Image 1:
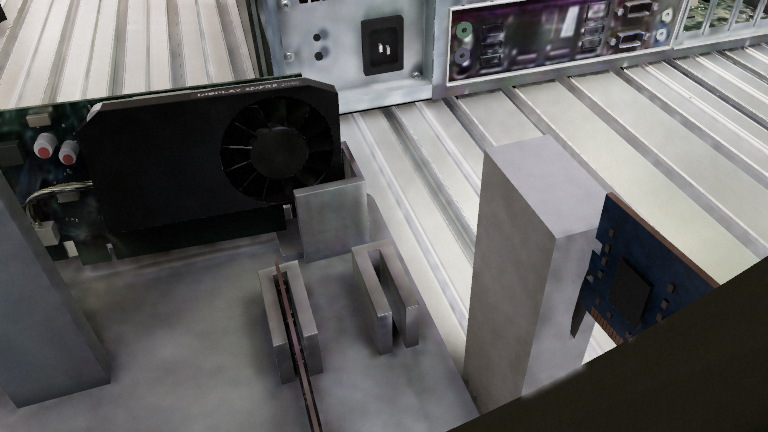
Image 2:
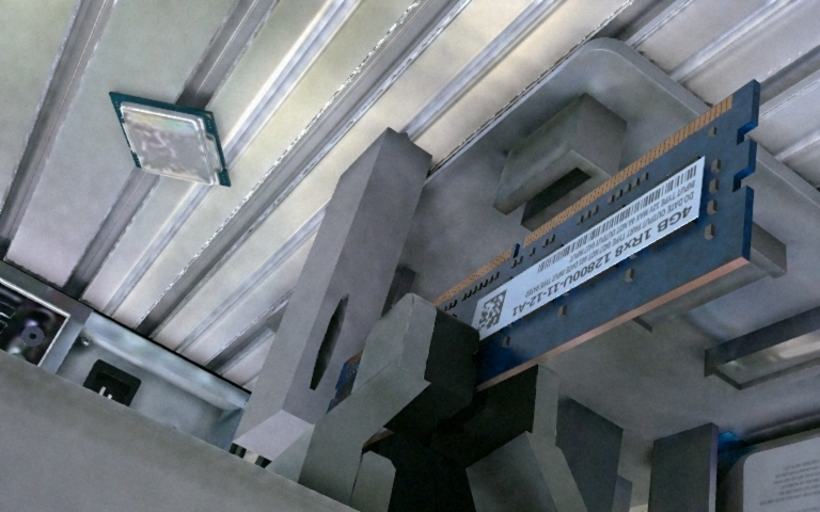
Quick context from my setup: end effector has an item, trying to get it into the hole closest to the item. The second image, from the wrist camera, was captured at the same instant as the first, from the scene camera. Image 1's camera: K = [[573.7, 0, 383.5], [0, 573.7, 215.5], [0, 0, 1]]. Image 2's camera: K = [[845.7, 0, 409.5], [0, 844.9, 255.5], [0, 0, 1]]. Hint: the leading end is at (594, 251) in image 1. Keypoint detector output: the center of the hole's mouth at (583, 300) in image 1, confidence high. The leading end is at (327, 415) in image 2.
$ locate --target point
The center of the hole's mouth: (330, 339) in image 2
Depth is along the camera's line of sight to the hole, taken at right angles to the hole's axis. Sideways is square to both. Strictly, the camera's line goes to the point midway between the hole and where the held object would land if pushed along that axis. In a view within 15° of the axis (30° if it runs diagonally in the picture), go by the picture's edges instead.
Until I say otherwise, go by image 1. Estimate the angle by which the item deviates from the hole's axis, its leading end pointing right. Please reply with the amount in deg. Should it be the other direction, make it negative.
-3
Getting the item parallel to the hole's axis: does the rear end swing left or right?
left
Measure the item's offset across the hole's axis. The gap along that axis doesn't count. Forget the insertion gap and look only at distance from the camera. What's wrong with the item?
Too close to the camera.
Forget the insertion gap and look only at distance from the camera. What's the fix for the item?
Move it away from the camera.
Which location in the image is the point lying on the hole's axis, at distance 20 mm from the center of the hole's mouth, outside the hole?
(636, 369)
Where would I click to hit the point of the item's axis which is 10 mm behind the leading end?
(626, 284)
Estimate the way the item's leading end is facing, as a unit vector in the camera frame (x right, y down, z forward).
[-0.35, -0.58, 0.74]
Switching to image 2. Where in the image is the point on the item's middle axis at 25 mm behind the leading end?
(371, 389)
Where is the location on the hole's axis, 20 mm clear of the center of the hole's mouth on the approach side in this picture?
(366, 313)
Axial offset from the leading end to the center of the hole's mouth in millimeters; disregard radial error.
4.1 mm
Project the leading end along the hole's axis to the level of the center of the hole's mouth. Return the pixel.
(320, 419)
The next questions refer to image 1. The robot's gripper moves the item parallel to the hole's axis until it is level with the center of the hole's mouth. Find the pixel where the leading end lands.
(583, 238)
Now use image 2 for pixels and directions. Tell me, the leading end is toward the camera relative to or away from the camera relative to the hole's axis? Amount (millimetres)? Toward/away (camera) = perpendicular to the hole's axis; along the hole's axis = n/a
15.3 mm toward
